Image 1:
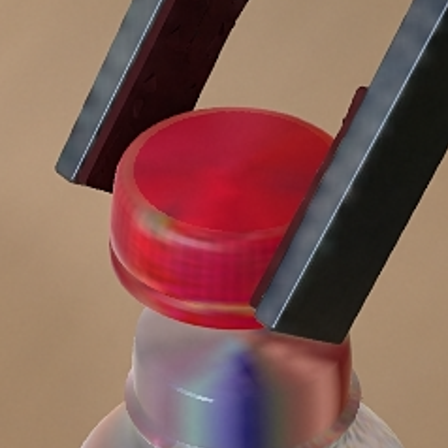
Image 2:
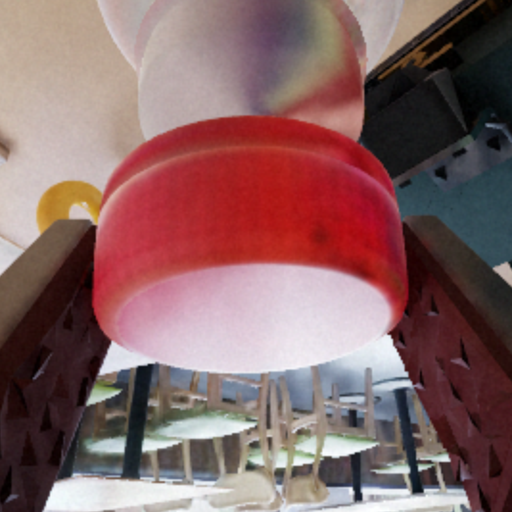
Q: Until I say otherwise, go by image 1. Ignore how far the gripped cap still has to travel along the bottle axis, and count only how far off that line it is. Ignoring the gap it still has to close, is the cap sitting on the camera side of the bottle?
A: Yes
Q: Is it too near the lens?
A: Yes
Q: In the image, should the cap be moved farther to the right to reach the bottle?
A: Yes
